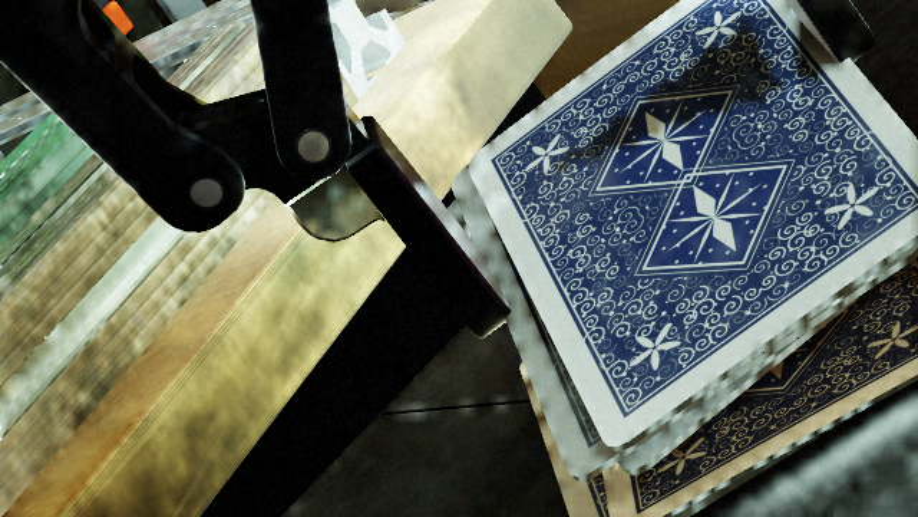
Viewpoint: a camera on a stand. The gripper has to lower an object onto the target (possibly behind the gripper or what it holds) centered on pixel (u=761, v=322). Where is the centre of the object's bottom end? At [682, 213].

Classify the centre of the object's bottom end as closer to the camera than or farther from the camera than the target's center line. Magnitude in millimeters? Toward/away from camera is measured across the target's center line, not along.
farther, 4.3 mm

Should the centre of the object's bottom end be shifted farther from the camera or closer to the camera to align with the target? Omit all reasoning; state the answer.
closer

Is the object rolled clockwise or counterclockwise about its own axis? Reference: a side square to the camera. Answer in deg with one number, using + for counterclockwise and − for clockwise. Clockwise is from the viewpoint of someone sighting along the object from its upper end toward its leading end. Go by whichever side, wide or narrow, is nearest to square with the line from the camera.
-2

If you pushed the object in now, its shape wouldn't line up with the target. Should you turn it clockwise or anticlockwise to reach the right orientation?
Turn it clockwise.

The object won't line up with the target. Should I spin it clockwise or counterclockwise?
Spin it 6° clockwise.

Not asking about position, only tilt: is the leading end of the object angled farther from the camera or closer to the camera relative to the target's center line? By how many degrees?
farther, 17°

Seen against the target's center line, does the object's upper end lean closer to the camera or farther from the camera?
closer

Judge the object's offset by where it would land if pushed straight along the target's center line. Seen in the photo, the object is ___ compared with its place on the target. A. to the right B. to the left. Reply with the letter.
B

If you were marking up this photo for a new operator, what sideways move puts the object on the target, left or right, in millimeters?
Right, 1.5 mm

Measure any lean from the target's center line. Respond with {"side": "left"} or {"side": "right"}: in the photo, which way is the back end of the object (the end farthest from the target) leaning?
{"side": "left"}

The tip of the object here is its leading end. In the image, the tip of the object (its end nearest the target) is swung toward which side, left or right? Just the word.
right
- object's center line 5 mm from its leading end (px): [666, 194]
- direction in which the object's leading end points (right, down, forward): [0.56, 0.62, 0.55]
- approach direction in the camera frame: [0.53, 0.79, 0.30]
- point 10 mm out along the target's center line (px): [730, 274]
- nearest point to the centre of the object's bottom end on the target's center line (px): [694, 216]
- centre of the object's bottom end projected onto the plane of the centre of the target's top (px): [748, 319]
